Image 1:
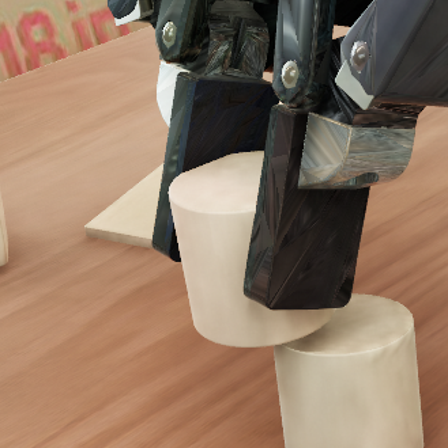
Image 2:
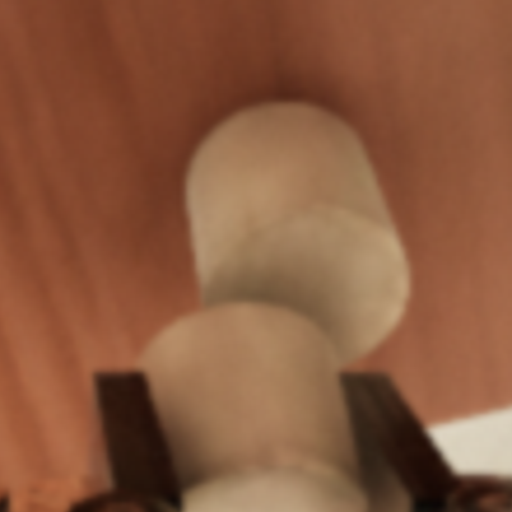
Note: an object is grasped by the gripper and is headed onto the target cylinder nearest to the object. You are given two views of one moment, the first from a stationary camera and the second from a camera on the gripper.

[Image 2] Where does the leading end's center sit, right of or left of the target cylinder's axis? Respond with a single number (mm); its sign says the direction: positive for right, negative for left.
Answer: -12.5

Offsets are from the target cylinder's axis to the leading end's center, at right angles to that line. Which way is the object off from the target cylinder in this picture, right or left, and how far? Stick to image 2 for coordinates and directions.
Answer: Left, 12.5 mm

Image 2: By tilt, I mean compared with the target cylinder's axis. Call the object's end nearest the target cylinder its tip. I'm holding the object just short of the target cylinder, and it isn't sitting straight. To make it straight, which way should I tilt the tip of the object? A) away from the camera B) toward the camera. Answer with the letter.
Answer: A

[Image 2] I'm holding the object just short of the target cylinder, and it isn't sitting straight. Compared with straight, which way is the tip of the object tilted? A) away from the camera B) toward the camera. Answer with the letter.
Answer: B

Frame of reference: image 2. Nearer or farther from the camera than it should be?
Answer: farther

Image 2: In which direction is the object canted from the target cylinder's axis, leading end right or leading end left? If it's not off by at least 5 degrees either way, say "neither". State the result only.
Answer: neither
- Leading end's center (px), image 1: (265, 312)
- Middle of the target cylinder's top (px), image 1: (342, 322)
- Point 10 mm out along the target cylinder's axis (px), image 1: (338, 276)
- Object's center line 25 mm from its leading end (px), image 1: (247, 200)
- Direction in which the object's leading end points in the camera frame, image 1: [0.11, 0.89, 0.45]
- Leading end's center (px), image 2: (233, 379)
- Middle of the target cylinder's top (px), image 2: (307, 297)
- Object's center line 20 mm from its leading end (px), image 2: (253, 487)
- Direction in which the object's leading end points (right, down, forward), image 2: [-0.03, -0.67, 0.75]
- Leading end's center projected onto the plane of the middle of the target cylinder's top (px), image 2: (230, 364)
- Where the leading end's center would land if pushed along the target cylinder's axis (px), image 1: (267, 327)
